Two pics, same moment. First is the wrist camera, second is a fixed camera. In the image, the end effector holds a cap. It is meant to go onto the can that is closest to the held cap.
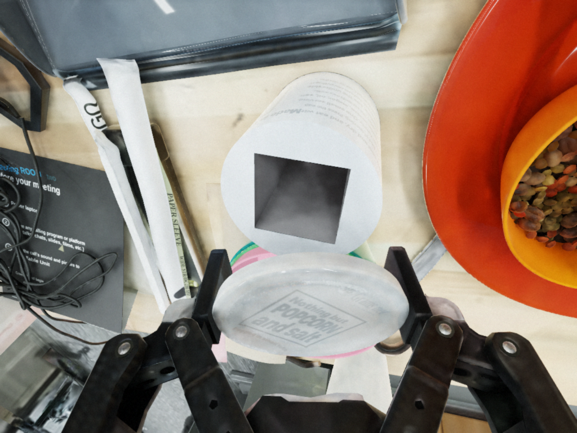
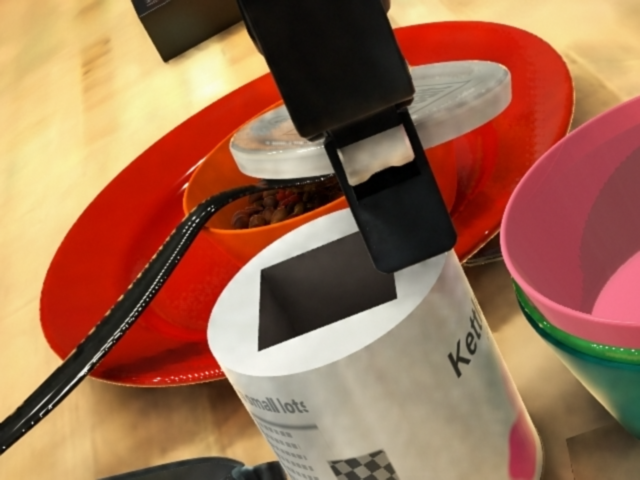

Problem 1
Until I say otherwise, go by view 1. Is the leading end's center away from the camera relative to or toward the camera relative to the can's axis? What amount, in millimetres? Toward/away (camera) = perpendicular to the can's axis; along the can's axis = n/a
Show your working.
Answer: View 1: leading end at [308, 306], can at [297, 202]
View 2: leading end at [373, 128], can at [324, 283]
Let g be the gap along the axis, d the offset away from view 1's camera, and s the offset to the right in view 1
s ≈ 17.6 mm
In view 1 it looks 39.3 mm out along the axis: 0.58 g + 0.81 d - 0.09 s = 39.3
In view 2 it looks 30.6 mm out along the axis: 0.85 g - 0.18 d + 0.49 s = 30.6
Solving: g = 31.7 mm, d = 27.8 mm
Final answer: away, 27.8 mm
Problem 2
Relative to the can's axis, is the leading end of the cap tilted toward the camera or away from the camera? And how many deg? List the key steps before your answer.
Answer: Leading end at [308, 306]
10 mm back along its center line: [309, 329]
If it were straight, that would be at [303, 326]
The difference has a component of 1.9 px away from the camera
At about 1.44 px/mm, that's 1.9 / 1.44 = 1.3 mm
Its rear end leans asin(1.3 / 10) = 7° that way, so its leading end points toward the camera
Final answer: toward, 7°
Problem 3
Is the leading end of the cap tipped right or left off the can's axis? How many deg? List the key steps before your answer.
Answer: Leading end at [308, 306]
10 mm back along its center line: [309, 329]
If it were straight, that would be at [303, 326]
The difference has a component of 6.5 px right
At about 2.53 px/mm, that's 6.5 / 2.53 = 2.6 mm
Its rear end leans asin(2.6 / 10) = 15° that way, so its leading end points left
Final answer: left, 15°
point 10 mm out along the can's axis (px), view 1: [292, 214]
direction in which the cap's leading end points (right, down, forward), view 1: [0.00, -0.73, 0.69]
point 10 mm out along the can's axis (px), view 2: [309, 256]
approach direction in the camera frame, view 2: [0.41, 0.77, 0.49]
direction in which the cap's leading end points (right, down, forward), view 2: [0.26, 0.92, 0.30]
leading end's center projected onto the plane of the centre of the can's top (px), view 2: [416, 218]
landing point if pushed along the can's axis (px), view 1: [320, 255]
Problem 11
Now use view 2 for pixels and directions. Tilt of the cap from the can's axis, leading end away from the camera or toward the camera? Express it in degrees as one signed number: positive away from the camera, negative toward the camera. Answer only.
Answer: -12
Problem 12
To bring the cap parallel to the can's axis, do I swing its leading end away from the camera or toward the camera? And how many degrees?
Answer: away, 12°
